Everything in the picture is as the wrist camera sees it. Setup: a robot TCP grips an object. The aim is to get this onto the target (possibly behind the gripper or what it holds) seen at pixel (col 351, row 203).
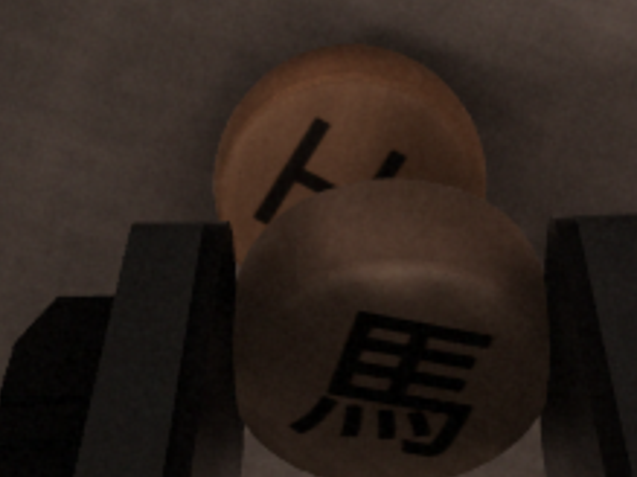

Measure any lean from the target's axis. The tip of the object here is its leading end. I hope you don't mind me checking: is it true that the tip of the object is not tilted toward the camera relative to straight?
No
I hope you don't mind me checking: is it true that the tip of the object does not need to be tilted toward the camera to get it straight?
Yes
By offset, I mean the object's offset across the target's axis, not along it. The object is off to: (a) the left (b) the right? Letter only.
b
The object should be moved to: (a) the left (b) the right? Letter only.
a
